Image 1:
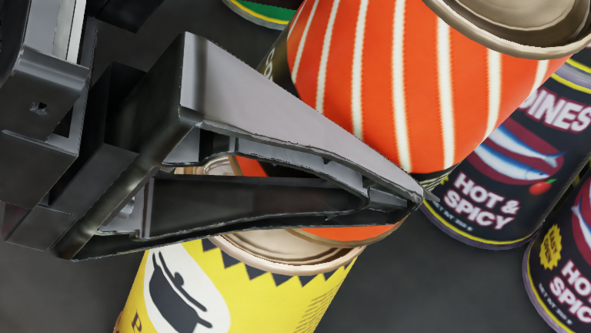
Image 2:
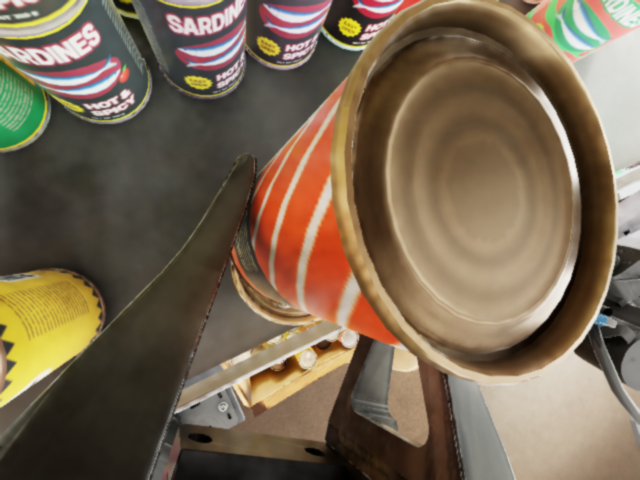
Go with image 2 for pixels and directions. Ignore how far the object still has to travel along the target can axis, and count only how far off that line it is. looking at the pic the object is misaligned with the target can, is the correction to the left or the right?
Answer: to the right
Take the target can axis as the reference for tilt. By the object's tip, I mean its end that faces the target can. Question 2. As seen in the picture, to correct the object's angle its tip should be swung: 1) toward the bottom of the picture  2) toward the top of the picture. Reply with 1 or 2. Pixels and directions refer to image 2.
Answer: 2
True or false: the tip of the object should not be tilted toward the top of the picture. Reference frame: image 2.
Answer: False
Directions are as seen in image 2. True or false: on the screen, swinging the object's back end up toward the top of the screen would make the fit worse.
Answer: True
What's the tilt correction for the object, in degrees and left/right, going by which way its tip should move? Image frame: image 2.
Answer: 10° right
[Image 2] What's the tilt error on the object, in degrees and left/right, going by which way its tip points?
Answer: 10° left
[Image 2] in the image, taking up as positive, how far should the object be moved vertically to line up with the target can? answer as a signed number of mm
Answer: -9.8 mm
